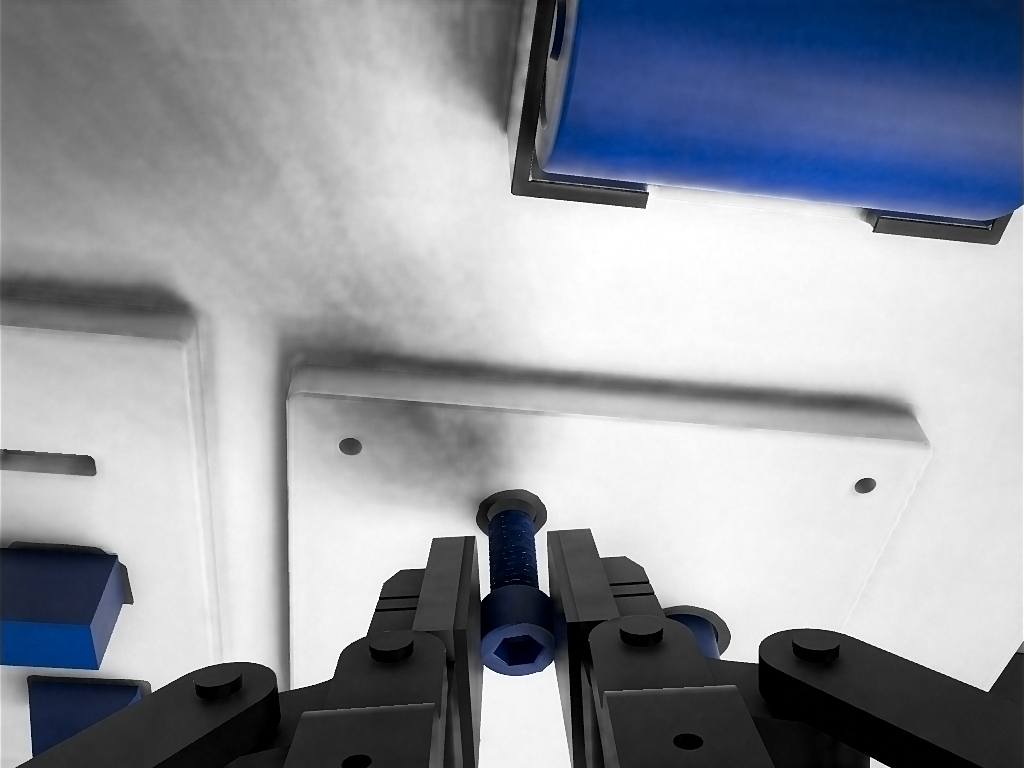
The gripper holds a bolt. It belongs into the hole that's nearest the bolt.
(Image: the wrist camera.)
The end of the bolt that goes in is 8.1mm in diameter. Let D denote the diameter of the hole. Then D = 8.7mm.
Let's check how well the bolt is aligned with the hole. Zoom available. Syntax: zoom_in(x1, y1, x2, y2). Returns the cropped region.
zoom_in(440, 480, 650, 690)
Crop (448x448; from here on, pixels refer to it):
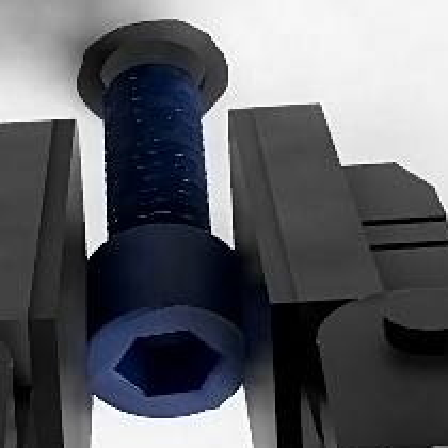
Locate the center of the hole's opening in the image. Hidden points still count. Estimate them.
[153, 77]
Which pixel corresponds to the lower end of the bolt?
[151, 95]
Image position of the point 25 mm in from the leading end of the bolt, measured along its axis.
[165, 327]
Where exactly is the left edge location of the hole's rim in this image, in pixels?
[100, 79]
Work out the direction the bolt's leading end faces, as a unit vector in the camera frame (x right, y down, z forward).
[-0.04, -0.57, 0.82]
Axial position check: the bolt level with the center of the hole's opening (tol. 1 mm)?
Yes
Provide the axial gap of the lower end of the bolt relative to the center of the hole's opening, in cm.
0.05 cm
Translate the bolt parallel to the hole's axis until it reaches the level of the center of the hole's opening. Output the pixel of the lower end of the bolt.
[150, 91]
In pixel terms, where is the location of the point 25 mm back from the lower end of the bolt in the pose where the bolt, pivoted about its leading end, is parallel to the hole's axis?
[161, 336]
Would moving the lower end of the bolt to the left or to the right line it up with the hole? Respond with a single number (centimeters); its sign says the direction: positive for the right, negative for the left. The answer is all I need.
0.03
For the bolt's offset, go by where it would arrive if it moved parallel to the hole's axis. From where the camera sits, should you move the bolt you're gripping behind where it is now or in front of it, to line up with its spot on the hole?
In front
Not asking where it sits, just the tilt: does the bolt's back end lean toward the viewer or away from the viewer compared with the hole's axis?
Toward
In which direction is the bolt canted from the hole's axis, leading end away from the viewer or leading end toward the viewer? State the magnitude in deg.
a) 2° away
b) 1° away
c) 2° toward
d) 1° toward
a
